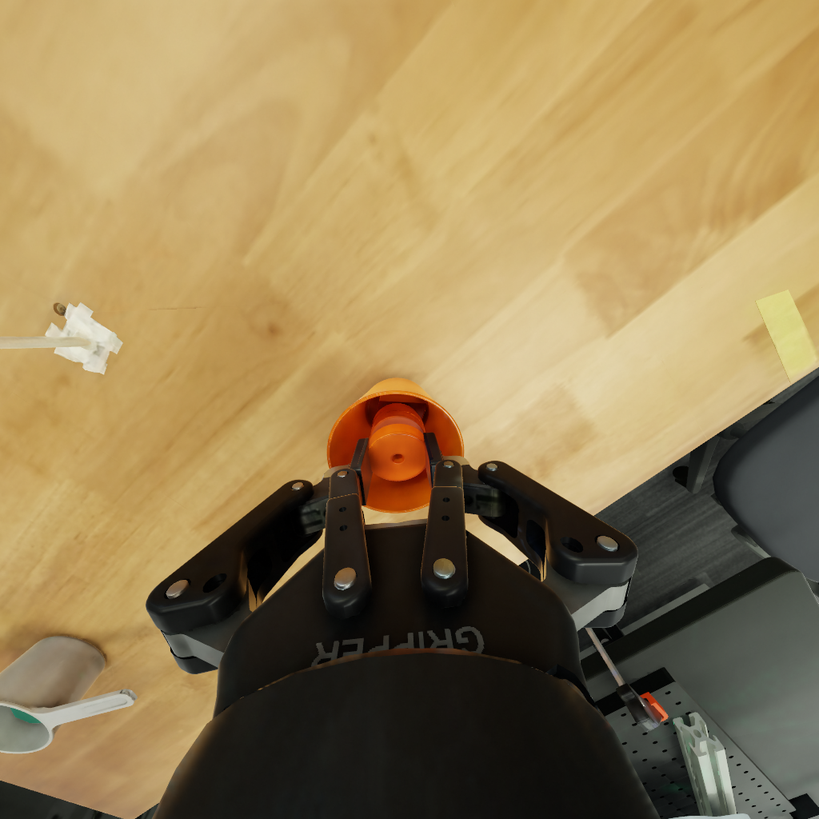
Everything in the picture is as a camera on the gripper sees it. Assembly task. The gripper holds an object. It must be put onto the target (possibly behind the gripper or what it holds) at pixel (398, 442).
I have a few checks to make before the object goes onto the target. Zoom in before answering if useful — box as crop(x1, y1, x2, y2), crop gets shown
crop(340, 390, 460, 510)
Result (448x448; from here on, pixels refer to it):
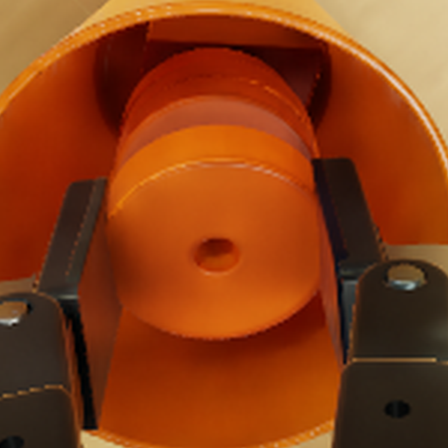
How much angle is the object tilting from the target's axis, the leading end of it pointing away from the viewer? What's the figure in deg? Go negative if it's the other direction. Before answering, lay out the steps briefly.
If it were straight, the object would be seen about 27° from end-on
It's seen about 39° from end-on
Its back end leans 39 - 27 = 12° away from the viewer, so its leading end points toward the viewer
Answer: -12
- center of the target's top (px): (217, 195)
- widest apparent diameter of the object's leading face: 223 px
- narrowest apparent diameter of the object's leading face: 175 px
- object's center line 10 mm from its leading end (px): (218, 256)
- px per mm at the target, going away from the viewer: 5.3
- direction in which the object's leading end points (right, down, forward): [-0.06, -0.52, 0.85]
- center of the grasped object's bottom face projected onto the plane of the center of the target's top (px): (216, 195)
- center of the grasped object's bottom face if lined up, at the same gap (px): (216, 215)
